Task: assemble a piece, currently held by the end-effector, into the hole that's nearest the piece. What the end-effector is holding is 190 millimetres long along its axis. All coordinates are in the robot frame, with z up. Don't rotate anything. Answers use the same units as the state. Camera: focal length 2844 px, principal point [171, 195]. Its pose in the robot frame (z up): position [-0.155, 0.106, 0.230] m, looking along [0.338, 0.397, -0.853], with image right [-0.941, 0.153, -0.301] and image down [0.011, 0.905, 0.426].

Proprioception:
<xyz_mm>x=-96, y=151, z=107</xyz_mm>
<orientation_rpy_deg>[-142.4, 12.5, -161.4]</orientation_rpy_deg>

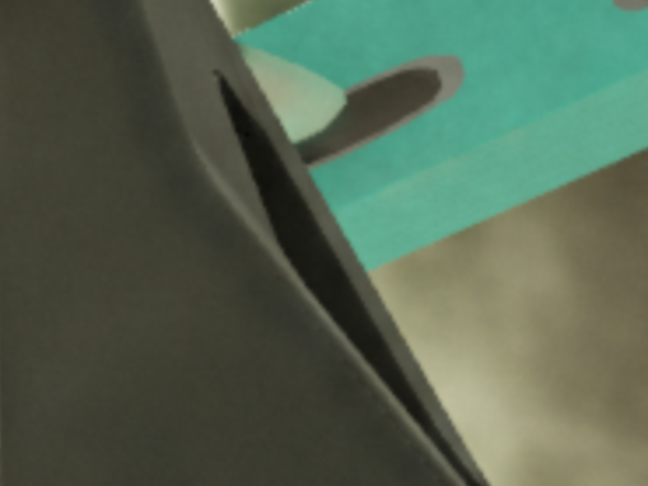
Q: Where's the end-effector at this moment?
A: x=-96, y=151, z=107
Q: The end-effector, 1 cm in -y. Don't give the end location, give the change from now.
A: x=0, y=-10, z=0
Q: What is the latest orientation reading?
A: [-142.4, 12.5, -161.4]
